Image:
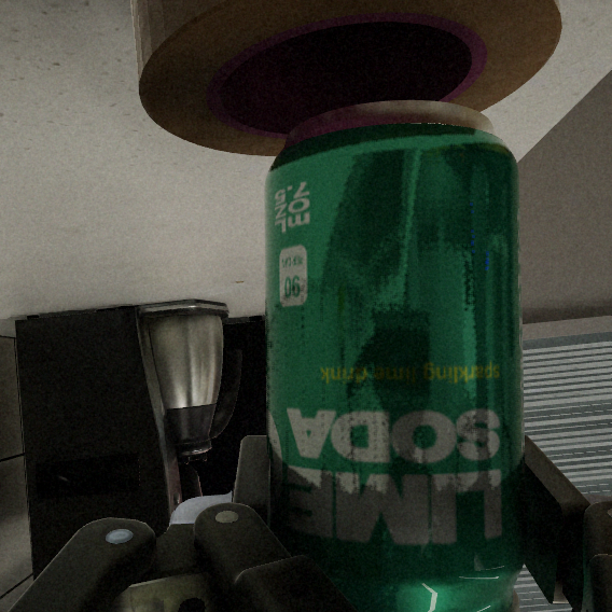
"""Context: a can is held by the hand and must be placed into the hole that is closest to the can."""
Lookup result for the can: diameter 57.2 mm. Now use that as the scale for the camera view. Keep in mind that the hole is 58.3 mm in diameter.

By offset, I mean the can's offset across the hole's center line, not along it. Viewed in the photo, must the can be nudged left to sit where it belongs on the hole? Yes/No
Yes
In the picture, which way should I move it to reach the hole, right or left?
left
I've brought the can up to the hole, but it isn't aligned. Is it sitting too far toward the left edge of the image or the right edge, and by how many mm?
The right edge, 8.6 mm
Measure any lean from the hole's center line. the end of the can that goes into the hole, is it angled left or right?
right
